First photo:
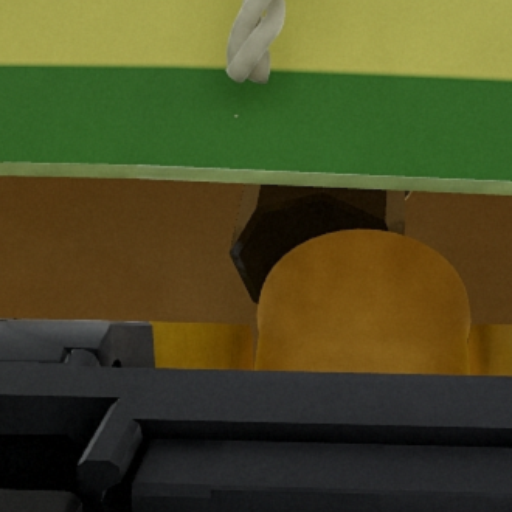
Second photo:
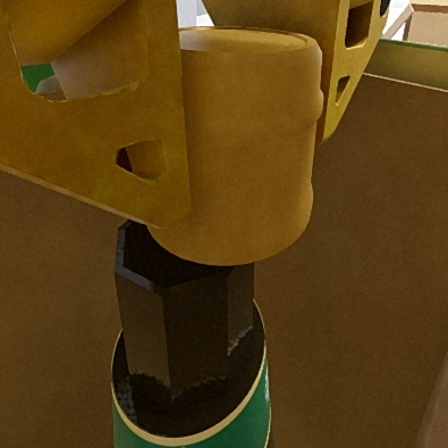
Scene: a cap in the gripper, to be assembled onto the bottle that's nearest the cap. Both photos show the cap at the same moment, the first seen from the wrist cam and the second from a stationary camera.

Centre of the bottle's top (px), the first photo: (316, 262)
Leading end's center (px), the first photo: (363, 311)
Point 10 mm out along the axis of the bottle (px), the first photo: (311, 304)
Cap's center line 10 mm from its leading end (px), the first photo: (362, 355)
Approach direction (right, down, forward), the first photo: [0.07, -0.69, 0.72]
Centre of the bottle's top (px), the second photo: (186, 230)
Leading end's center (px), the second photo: (230, 198)
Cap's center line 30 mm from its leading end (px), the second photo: (232, 57)
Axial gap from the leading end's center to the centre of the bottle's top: 6.1 mm
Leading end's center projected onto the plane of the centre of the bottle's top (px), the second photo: (230, 222)
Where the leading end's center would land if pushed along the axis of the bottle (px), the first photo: (365, 286)
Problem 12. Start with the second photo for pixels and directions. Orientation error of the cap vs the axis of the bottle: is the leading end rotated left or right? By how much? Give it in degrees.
Left, 1°
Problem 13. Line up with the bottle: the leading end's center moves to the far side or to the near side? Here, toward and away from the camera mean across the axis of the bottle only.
Near side
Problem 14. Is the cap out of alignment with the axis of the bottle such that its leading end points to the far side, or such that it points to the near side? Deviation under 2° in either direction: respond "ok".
ok
